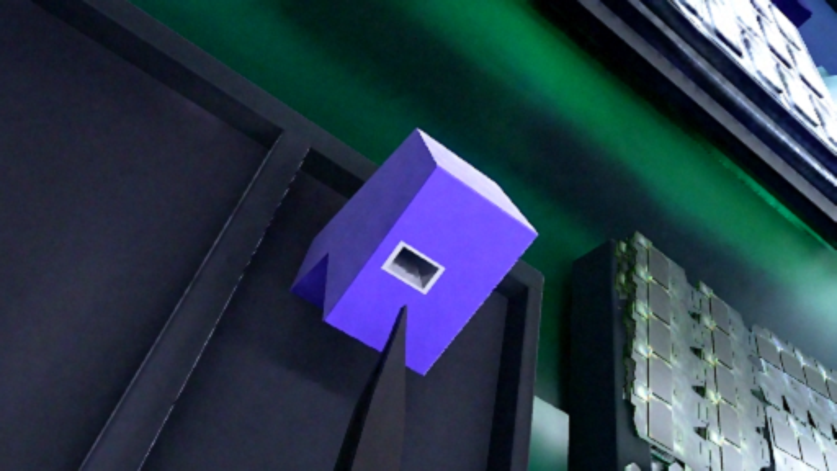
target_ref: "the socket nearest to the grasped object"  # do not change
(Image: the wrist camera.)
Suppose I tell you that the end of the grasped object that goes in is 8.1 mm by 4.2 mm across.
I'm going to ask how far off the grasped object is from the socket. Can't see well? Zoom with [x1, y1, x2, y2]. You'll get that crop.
[310, 210, 480, 380]
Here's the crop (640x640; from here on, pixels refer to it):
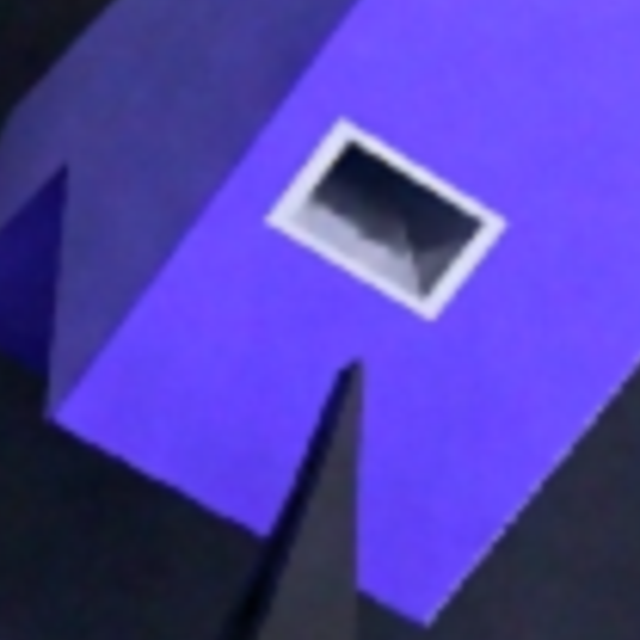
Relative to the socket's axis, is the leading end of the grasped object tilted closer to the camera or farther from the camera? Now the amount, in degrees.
closer, 1°
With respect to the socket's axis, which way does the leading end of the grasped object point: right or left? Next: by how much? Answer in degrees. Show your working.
Leading end at (351, 368)
20 mm back along its center line: (301, 581)
If it were straight, that would be at (386, 560)
The difference has a component of 88.2 px left
At about 20.01 px/mm, that's 88.2 / 20.01 = 4.4 mm
Its rear end leans asin(4.4 / 20) = 13° that way, so its leading end points right
Final answer: right, 13°
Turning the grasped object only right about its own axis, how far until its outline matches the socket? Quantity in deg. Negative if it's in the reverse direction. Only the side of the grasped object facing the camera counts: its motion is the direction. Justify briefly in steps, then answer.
Across its leading end, its midline runs from (347, 363) to (356, 373)
Matched to the socket, that would run from (345, 364) to (357, 372)
So it's rolled about 13° right
Final answer: -13
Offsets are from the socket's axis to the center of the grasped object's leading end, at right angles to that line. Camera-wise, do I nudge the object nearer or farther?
nearer
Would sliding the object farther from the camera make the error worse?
Yes
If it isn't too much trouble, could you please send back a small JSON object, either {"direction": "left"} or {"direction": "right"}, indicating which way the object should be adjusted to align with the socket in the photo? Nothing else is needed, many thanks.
{"direction": "right"}
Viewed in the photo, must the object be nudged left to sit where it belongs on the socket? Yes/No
No
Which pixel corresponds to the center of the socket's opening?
(387, 221)
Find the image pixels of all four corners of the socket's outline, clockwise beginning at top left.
(350, 138), (485, 222), (423, 302), (289, 220)
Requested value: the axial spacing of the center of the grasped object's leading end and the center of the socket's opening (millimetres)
14.9 mm
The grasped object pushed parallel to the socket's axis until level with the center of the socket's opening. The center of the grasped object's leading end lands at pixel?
(332, 258)
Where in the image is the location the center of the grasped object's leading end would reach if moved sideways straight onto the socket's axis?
(413, 328)
